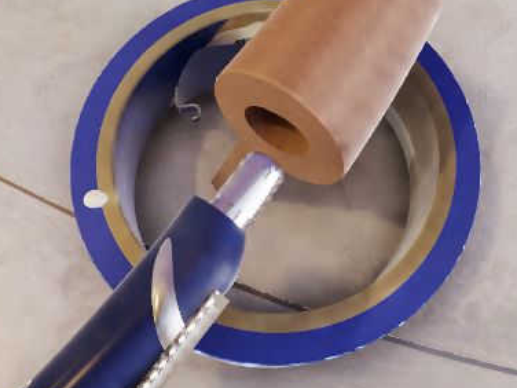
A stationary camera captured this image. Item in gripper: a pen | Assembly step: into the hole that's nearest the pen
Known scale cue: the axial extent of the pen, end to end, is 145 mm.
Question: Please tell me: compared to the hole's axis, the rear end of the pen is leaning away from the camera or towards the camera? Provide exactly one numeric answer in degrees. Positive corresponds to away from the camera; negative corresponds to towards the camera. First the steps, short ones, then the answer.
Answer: If it were straight, the pen would be seen about 69° from end-on
It's seen about 74° from end-on
Its rear end leans 74 - 69 = 5° away from the camera, so its leading end points towards the camera
Answer: 5
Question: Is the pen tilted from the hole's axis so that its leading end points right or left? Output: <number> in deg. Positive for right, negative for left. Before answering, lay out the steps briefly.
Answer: Leading end at [269, 160]
30 mm back along its center line: [127, 338]
If it were straight, that would be at [116, 331]
The difference has a component of 12.8 px right
At about 7.75 px/mm, that's 12.8 / 7.75 = 1.7 mm
Its rear end leans asin(1.7 / 30) = 3° that way, so its leading end points left
Answer: -3
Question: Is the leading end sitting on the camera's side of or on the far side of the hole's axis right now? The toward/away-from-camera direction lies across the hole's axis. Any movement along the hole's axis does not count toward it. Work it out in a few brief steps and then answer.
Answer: Leading end at [269, 160], hole at [276, 131]
Gap along the axis ≈ 8.2 mm
Pushed straight in, it lands at [303, 116]
Its miss has a component of 28.6 px towards the camera
Scale that way ≈ 2.82 px/mm
Offset = 28.6 / 2.82 = 10.1 mm
Answer: camera's side
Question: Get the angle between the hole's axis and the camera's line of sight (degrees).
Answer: 66
